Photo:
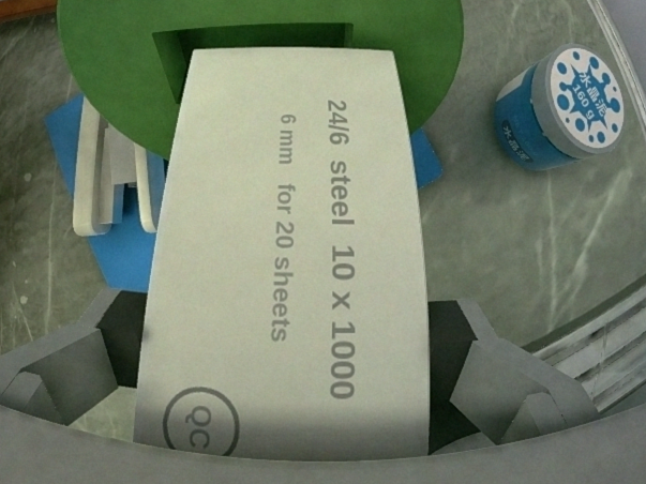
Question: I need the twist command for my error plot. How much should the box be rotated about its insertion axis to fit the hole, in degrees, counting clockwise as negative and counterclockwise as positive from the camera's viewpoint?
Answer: 1.9°
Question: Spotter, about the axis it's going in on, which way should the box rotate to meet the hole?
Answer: Counterclockwise
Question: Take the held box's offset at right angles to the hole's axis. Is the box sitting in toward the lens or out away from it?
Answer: out
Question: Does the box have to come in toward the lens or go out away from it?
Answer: in
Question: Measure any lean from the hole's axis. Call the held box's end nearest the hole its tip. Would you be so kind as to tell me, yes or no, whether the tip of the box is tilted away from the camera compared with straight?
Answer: No
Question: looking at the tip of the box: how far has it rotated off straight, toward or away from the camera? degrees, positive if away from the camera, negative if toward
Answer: -6.2°
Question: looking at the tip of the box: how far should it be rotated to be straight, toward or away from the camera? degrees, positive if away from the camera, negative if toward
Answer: +6.2°
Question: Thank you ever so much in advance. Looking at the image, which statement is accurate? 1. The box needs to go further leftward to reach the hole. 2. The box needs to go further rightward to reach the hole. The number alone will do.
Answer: 1
